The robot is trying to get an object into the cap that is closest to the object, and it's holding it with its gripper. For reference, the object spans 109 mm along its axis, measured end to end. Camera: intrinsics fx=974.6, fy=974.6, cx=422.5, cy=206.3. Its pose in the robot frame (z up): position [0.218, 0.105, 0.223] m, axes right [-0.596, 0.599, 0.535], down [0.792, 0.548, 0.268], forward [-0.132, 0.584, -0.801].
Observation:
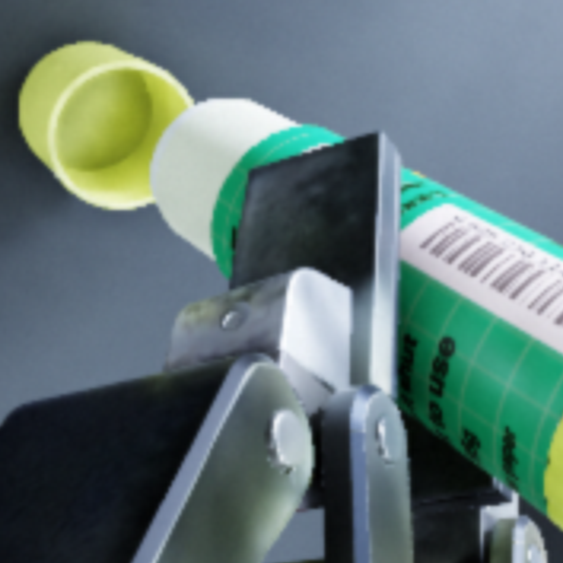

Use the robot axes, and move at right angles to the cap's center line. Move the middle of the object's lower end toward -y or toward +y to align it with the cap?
-y
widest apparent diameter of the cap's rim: 140 px
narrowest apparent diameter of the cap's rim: 131 px
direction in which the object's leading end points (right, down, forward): [-0.67, -0.35, 0.65]
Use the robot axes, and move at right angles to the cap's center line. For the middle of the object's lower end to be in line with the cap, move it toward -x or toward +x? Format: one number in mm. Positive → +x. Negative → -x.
5.0
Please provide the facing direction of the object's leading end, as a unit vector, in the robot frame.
[0.04, -0.21, -0.98]
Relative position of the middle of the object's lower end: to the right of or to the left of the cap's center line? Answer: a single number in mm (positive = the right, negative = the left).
7.1
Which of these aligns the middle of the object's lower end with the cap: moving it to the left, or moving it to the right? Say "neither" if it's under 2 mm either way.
left
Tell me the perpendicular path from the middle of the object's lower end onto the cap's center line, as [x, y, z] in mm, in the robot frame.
[5.0, -5.0, 0.0]
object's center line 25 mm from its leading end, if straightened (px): (266, 200)
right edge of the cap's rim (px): (193, 127)
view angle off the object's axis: 37°
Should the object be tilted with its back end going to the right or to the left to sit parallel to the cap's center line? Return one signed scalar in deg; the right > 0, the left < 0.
-10
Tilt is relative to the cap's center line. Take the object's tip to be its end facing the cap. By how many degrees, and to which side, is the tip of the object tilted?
10° to the left
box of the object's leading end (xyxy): [147, 98, 267, 227]
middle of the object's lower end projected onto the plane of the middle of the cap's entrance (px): (160, 131)
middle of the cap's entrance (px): (126, 136)
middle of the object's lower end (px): (210, 163)
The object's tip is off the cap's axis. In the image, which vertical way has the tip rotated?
Up
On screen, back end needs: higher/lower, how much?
Higher, 7°
